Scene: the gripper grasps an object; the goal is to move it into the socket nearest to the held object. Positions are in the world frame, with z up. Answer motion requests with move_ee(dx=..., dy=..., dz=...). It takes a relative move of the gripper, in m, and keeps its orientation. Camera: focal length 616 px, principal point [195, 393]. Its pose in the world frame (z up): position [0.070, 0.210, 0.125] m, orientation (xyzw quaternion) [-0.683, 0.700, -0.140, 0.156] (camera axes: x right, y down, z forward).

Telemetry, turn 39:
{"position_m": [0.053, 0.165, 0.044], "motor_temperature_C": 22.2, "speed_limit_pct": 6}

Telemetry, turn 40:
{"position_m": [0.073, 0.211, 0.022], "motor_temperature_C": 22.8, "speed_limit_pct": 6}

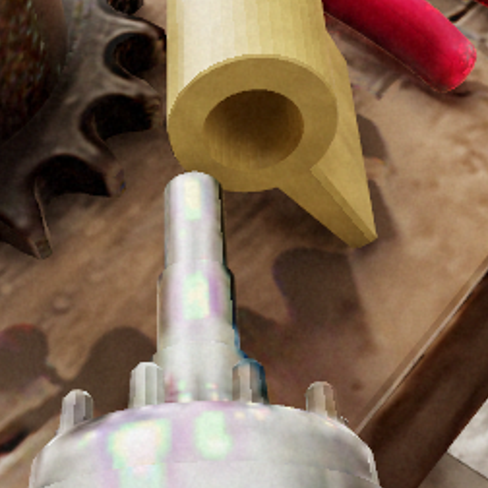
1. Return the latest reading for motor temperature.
22.8 C

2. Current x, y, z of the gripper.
[0.073, 0.211, 0.022]
